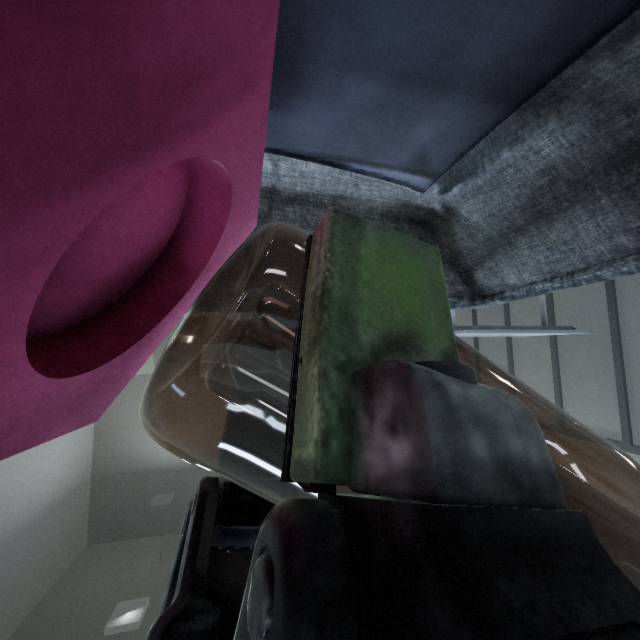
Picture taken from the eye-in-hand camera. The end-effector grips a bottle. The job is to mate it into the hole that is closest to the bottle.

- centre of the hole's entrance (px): [157, 273]
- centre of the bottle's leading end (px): [211, 313]
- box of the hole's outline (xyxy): [25, 157, 232, 378]
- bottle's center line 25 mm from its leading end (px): [307, 371]
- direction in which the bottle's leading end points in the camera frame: [-0.83, -0.54, -0.16]
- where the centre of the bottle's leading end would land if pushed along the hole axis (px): [151, 271]
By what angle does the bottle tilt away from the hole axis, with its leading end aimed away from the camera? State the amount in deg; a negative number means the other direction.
-1
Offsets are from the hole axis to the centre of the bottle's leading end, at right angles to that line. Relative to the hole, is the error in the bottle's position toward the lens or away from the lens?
Toward the lens
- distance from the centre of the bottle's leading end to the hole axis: 2.9 mm
